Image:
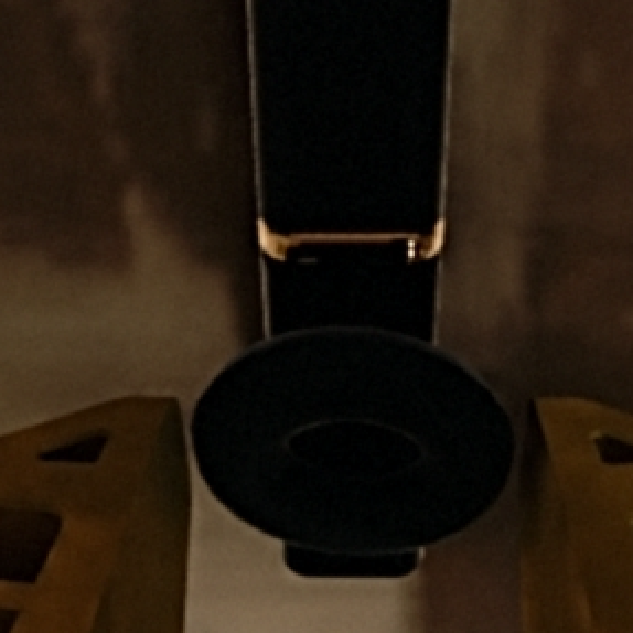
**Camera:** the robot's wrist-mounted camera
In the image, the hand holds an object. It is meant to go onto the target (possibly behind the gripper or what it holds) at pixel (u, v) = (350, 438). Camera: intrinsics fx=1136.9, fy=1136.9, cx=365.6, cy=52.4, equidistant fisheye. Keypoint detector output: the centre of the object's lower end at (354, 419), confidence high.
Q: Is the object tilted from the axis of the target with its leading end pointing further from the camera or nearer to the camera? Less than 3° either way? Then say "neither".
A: Nearer

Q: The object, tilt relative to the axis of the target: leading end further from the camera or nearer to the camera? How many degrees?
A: 5° nearer

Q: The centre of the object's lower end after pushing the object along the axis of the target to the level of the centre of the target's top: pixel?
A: (355, 384)

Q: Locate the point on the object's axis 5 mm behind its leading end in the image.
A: (353, 467)

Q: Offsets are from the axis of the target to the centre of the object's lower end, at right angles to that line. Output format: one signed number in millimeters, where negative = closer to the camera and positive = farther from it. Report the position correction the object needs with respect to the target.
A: 6.9

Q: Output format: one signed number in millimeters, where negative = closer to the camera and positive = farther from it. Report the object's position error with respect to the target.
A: -6.9

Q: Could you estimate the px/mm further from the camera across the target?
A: 7.4

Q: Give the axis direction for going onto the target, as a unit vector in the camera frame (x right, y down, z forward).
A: [0.01, -0.47, 0.88]

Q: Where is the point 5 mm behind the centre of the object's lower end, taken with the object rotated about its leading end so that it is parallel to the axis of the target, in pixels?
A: (353, 464)

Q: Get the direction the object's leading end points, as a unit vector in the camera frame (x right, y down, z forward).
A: [0.01, -0.55, 0.84]

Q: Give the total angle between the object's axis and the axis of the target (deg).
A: 5
